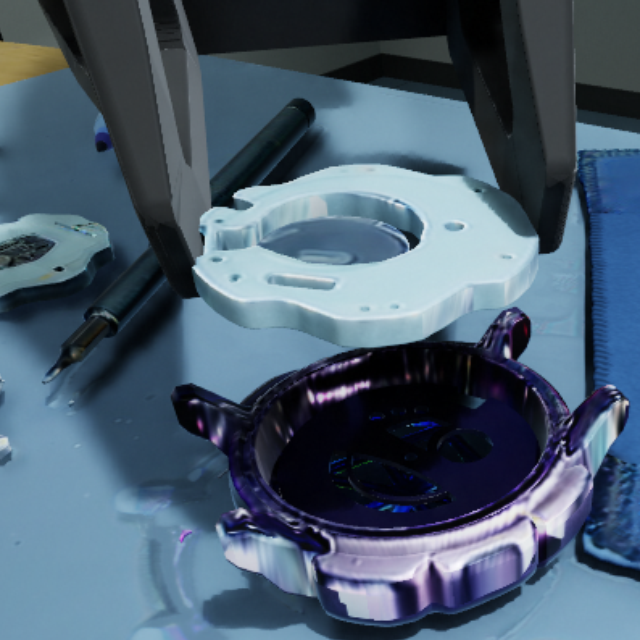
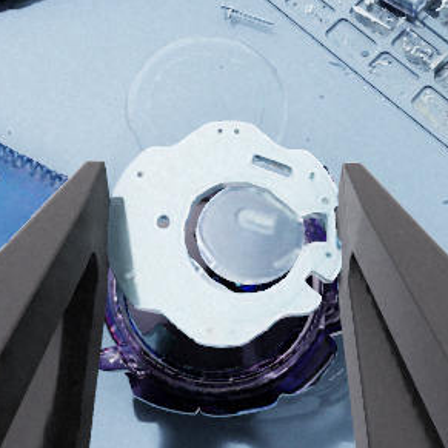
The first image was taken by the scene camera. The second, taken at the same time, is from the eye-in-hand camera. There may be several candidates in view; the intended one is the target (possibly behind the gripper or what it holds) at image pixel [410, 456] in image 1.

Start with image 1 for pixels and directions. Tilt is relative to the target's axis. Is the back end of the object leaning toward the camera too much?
Yes
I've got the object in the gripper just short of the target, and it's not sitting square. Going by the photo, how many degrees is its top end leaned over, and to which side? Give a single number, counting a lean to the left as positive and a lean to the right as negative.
-2°
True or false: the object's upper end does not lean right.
false
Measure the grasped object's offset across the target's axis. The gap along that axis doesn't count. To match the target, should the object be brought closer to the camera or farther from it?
Farther
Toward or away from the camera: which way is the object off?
Toward the camera
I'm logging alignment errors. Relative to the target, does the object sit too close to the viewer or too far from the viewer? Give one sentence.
It sits too close to the viewer.
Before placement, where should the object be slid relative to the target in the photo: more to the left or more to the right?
It should be slid more to the right.
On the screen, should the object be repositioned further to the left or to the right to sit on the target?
It should be repositioned further to the right.
